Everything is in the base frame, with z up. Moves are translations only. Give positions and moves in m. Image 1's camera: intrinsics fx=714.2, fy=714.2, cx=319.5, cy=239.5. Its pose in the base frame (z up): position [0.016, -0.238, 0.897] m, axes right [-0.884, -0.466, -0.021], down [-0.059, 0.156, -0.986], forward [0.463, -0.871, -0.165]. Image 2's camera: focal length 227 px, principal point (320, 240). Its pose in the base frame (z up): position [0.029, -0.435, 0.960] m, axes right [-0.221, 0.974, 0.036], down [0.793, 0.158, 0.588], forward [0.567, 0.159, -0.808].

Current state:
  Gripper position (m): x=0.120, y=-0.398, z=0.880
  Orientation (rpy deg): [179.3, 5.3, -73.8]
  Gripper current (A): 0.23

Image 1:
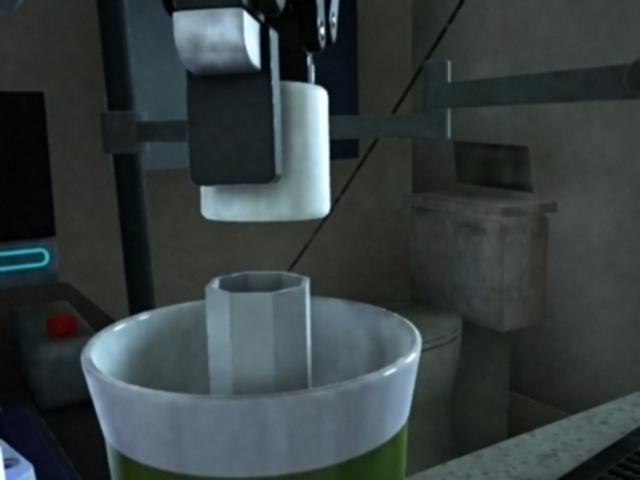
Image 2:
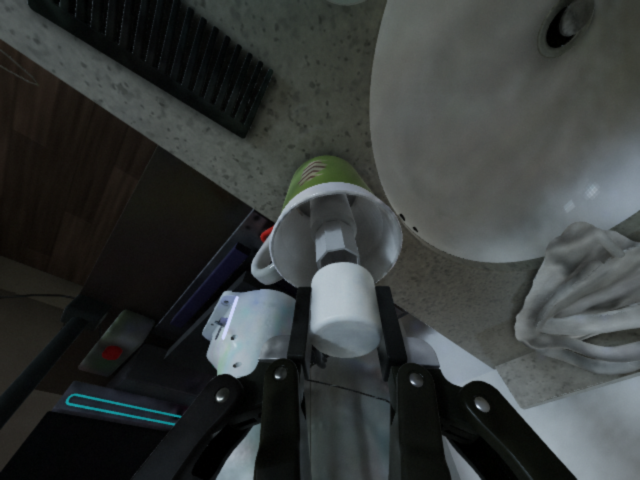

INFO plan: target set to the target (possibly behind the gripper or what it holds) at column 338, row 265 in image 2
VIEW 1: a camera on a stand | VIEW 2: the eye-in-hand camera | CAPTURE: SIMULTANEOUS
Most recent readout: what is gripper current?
0.23 A
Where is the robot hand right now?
x=0.120, y=-0.398, z=0.880
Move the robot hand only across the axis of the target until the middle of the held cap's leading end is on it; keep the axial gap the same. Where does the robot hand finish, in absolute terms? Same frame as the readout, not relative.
x=0.123, y=-0.397, z=0.880
